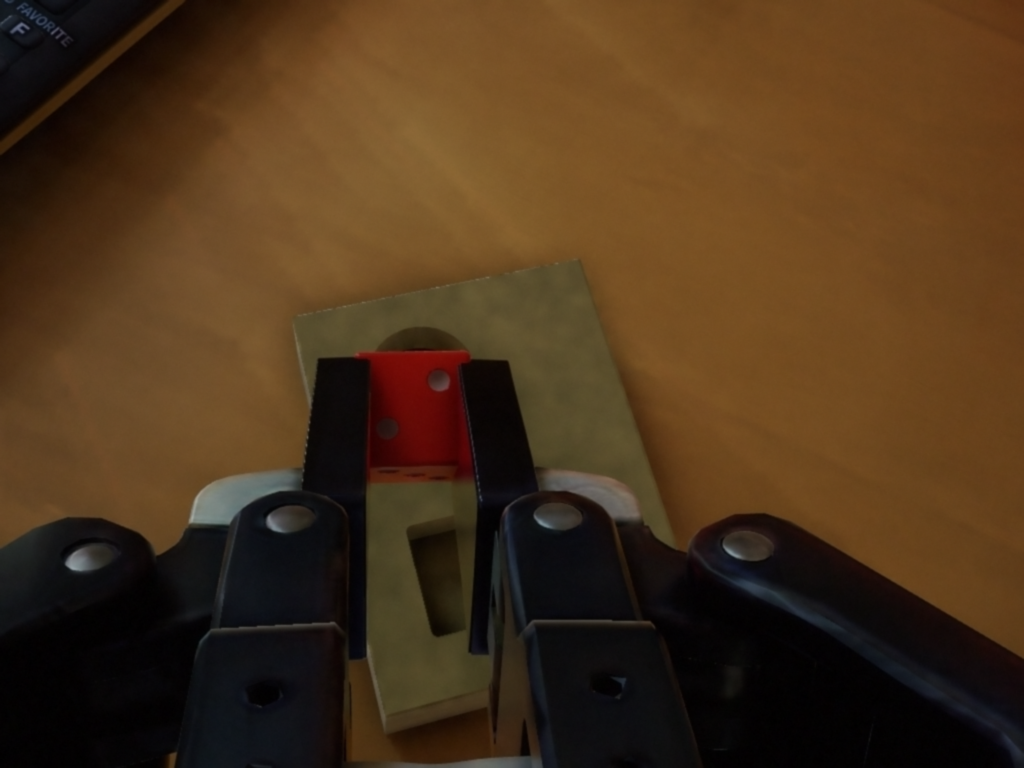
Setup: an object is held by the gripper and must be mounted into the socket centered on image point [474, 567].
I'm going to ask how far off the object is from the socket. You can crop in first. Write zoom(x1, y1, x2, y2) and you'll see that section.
zoom(150, 170, 660, 680)
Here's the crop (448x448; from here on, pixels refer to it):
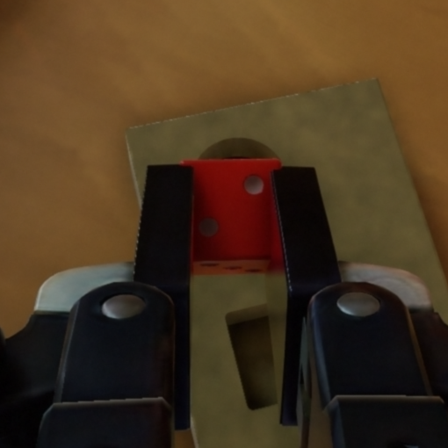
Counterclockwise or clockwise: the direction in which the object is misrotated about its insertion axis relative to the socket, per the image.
clockwise
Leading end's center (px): (230, 228)
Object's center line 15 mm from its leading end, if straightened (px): (232, 193)
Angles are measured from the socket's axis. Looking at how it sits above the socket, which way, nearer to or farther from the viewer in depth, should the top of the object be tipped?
Away from the viewer
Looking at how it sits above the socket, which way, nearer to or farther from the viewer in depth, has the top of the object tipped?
Toward the viewer
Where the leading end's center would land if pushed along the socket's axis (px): (226, 286)
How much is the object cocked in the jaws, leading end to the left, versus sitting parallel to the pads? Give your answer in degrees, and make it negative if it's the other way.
-1
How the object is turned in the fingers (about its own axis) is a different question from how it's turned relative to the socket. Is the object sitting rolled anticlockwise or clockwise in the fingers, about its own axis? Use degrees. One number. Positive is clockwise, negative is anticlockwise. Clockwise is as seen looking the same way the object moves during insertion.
-1
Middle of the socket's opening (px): (285, 349)
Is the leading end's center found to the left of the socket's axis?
Yes
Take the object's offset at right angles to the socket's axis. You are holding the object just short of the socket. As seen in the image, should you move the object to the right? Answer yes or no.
Yes
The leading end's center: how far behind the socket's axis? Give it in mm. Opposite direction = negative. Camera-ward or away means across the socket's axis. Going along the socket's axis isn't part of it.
10.3
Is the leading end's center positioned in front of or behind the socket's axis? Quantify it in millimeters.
Behind, 10.3 mm
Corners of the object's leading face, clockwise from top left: (182, 182), (276, 181), (279, 274), (183, 276)
